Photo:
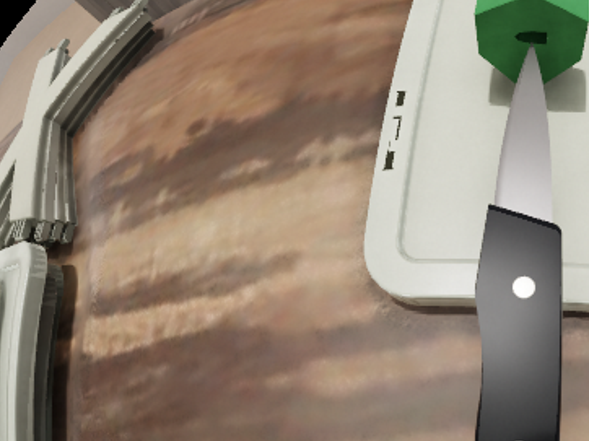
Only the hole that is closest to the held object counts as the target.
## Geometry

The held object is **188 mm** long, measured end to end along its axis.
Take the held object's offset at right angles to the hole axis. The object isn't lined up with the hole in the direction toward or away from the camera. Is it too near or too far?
Too far
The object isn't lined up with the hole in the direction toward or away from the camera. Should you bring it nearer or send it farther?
Nearer
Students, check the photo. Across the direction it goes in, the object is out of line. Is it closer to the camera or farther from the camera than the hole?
Farther
